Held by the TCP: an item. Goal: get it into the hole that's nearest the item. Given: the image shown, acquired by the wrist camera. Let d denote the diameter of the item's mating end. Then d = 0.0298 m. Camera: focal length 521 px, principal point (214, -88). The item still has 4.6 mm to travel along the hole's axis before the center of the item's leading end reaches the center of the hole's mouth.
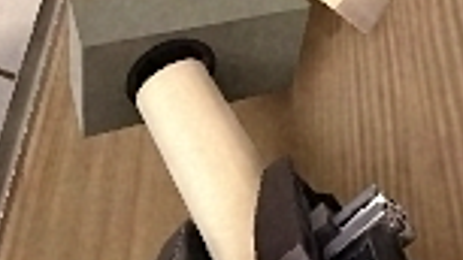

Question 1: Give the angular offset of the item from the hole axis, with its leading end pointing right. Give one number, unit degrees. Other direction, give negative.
-5
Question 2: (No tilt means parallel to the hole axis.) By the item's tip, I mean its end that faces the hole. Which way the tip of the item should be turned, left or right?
It should be turned to the right.
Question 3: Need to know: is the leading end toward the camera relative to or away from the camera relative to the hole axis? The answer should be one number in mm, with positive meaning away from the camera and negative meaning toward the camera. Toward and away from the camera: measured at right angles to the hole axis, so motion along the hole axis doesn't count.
-1.7
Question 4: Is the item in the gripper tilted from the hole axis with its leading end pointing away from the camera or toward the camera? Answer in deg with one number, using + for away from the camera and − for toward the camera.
-15
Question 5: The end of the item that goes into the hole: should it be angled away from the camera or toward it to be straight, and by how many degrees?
Away from the camera, 15°
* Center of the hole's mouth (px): (172, 75)
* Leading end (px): (170, 83)
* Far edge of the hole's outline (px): (182, 99)
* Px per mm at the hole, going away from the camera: 1.7
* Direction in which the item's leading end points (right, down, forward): [-0.50, -0.60, 0.62]
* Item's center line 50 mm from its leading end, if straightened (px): (219, 198)
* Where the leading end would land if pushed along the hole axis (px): (166, 75)
